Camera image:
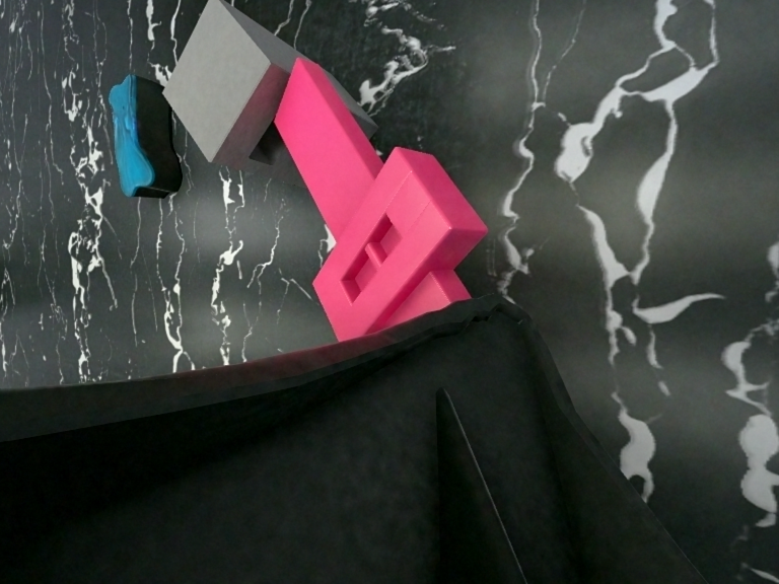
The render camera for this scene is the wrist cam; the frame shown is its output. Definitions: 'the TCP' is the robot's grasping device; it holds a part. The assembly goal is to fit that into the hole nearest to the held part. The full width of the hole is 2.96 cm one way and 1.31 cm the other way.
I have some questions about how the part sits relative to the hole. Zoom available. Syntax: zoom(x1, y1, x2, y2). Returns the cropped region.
zoom(150, 0, 560, 410)
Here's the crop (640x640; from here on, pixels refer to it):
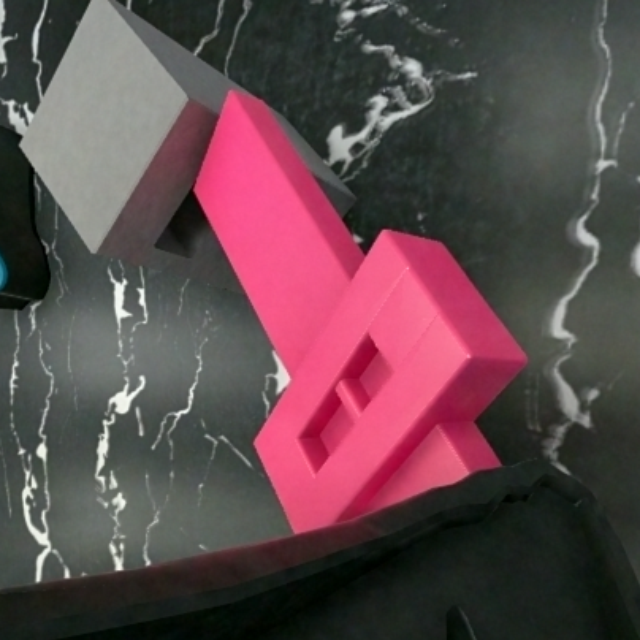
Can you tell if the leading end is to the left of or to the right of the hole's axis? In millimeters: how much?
13.6 mm right
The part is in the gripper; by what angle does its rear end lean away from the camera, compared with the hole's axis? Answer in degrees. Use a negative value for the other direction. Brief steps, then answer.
Leading end at [226, 146]
50 mm back along its center line: [313, 296]
If it were straight, that would be at [351, 296]
The difference has a component of 20.2 px nearer to the camera
At about 2.62 px/mm, that's 20.2 / 2.62 = 7.7 mm
Its rear end leans asin(7.7 / 50) = 9° that way, so its leading end points further from the camera
So: -9
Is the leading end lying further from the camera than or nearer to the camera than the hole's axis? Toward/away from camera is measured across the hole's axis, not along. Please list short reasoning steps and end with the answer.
Leading end at [226, 146], hole at [203, 207]
Gap along the axis ≈ 4.0 mm
Pushed straight in, it lands at [218, 135]
Its miss has a component of 44.4 px nearer to the camera
Scale that way ≈ 3.25 px/mm
Offset = 44.4 / 3.25 = 13.7 mm
So: Nearer
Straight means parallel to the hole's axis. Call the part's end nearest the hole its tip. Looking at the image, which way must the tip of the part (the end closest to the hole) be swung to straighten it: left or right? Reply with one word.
left
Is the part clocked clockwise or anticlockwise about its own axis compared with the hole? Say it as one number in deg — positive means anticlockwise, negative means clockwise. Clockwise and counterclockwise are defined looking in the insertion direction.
16
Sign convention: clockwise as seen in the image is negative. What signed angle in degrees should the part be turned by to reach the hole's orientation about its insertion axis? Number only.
-16
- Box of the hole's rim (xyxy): [152, 148, 253, 259]
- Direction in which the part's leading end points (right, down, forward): [-0.44, -0.79, 0.43]
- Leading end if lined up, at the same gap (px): [210, 218]
